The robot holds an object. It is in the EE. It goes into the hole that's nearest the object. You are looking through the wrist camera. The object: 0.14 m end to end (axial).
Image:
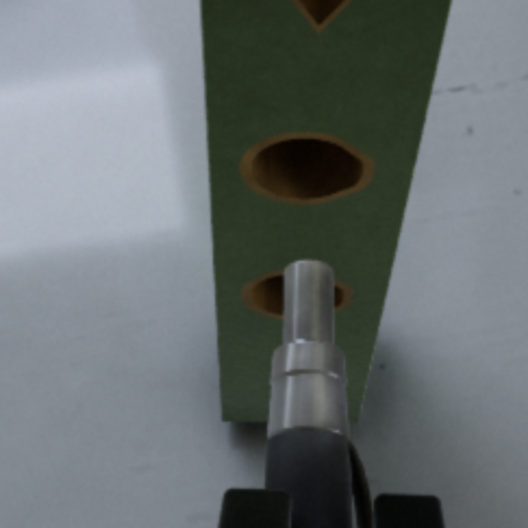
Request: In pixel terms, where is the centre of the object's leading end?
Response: (308, 269)
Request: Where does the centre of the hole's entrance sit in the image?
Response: (307, 170)
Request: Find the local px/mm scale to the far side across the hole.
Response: 3.9
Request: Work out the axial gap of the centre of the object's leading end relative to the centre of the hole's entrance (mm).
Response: 21.9 mm
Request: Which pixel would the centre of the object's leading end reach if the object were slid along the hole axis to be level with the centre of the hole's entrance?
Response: (308, 125)
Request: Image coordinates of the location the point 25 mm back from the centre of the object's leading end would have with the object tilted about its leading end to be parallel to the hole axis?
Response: (309, 462)
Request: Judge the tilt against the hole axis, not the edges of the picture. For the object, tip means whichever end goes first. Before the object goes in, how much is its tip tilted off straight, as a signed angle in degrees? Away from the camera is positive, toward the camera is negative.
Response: -3°
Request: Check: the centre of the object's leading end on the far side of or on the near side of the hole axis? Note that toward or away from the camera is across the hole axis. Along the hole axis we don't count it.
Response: near side
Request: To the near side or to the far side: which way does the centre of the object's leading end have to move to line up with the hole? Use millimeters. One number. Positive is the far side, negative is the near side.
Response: 10.8
